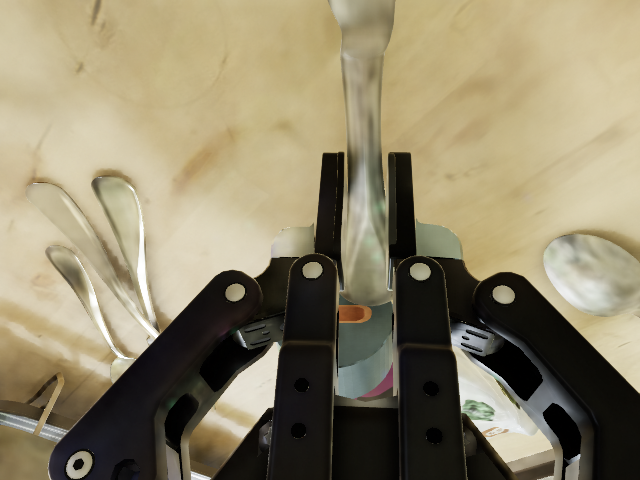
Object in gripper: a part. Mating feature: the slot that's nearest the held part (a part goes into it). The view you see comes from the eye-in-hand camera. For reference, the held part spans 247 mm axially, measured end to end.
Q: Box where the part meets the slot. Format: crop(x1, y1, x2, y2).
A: crop(280, 140, 520, 380)
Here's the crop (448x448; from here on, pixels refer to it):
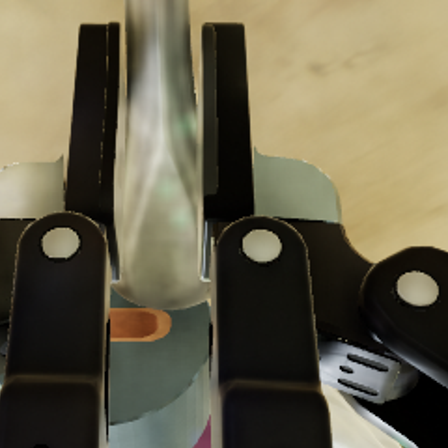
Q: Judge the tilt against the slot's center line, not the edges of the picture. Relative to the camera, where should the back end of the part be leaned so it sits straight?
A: Away from the camera
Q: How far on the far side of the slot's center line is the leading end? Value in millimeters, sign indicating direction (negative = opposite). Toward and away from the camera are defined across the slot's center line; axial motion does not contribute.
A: -2.8
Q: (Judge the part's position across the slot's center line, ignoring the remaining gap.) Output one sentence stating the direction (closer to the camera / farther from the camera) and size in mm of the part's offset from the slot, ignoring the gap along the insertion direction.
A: The part is 2.8 mm closer to the camera.
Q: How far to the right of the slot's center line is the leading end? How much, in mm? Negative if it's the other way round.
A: +16.8
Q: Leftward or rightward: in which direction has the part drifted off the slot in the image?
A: Rightward
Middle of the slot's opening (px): (97, 324)
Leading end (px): (168, 305)
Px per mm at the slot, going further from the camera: 3.3
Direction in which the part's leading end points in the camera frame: [0.10, 0.64, 0.76]
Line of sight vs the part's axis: 33 degrees
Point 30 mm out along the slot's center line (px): (87, 239)
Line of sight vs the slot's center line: 38 degrees
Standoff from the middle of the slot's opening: 8.8 mm
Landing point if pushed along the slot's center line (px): (168, 328)
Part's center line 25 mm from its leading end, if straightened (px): (165, 231)
